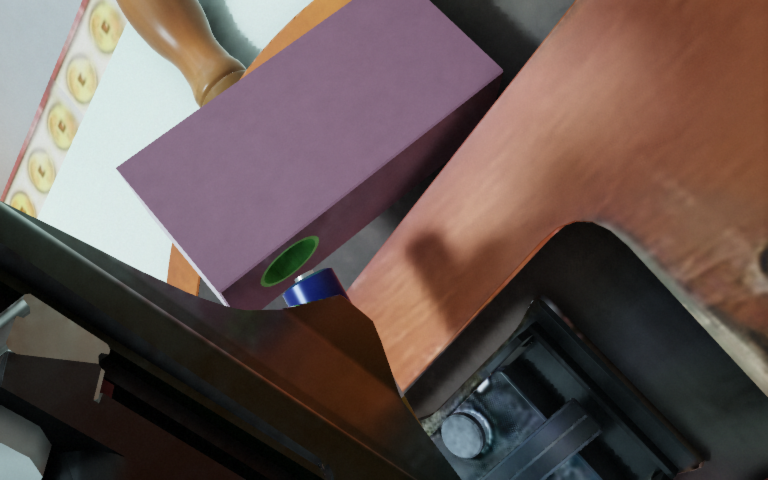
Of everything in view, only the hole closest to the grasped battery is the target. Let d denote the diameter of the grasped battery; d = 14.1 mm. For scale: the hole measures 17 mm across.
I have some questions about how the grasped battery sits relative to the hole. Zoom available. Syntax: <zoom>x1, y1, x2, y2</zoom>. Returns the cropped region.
<zoom>230, 190, 370, 330</zoom>
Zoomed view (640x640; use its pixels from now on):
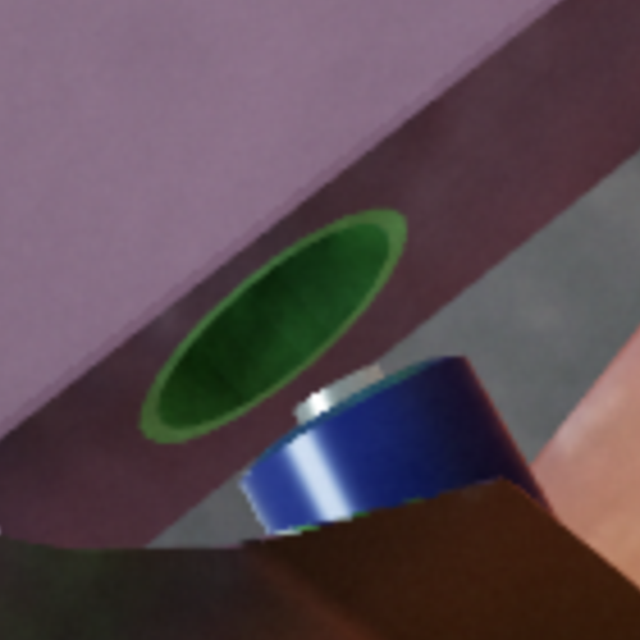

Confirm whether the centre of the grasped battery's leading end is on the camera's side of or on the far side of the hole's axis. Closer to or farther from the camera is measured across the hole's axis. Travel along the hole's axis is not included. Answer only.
camera's side

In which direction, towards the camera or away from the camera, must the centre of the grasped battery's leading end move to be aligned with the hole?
away

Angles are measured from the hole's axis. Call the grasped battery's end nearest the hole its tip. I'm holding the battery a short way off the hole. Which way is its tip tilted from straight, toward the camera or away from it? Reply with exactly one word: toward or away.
toward

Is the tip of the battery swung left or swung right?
It's swung right.

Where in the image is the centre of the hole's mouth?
[275, 327]

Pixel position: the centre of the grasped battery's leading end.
[335, 388]

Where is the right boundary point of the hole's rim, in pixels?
[387, 230]

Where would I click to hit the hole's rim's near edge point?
[243, 290]

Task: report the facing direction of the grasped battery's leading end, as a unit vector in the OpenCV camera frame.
[-0.50, -0.86, 0.09]

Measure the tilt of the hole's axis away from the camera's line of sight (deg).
72°

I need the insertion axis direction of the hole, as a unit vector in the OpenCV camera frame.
[-0.66, -0.71, 0.26]

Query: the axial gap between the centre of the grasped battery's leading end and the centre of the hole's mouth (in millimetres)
8 mm

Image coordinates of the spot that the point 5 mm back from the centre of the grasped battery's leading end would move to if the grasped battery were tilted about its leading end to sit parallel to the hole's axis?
[393, 454]

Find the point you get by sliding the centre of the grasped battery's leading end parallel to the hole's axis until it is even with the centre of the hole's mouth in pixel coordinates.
[246, 286]
